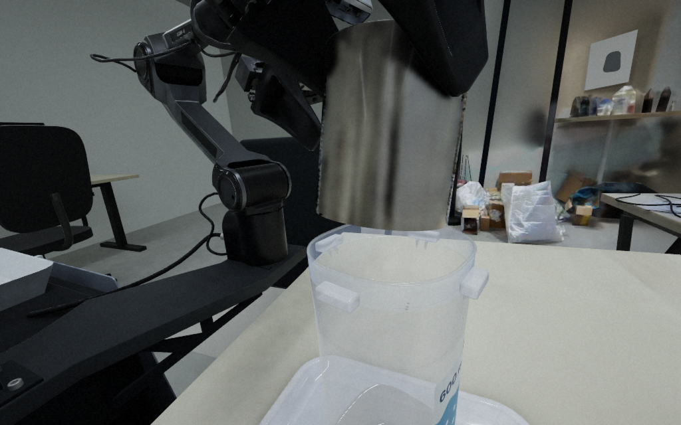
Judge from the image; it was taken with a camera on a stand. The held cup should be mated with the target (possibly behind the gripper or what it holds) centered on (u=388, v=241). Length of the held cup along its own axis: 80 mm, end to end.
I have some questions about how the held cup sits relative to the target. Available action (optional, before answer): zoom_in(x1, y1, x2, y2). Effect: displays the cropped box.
zoom_in(230, 0, 600, 370)
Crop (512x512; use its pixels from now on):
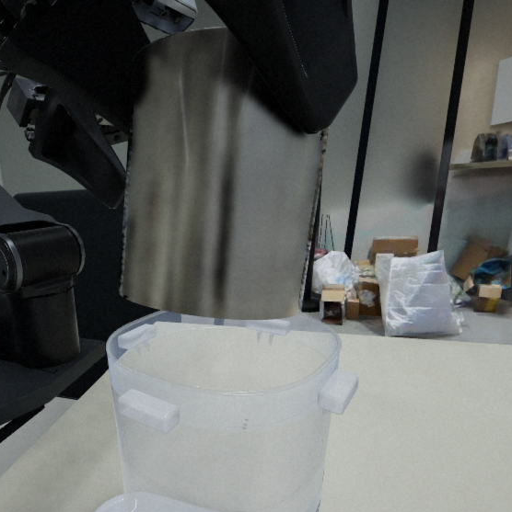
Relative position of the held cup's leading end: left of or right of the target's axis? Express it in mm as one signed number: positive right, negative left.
-4.5
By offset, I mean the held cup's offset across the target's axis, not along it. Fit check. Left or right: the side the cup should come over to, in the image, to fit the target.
Right
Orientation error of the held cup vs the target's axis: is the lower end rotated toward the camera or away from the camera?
toward
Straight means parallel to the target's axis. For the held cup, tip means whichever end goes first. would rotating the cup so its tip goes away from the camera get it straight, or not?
yes
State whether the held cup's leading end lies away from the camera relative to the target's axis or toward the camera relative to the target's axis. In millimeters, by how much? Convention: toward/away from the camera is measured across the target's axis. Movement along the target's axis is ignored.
away, 12.9 mm
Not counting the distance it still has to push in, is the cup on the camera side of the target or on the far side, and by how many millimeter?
On the far side, 12.9 mm.
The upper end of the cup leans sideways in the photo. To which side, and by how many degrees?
Right, 7°
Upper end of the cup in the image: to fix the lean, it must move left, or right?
left
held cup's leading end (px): (207, 296)
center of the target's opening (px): (219, 334)
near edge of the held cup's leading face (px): (207, 317)
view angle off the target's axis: 68°
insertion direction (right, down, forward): [0.05, 0.96, 0.27]
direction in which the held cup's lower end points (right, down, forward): [-0.08, 0.98, 0.19]
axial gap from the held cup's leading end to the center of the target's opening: 10.9 mm
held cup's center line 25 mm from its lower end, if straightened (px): (205, 232)
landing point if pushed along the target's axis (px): (207, 322)
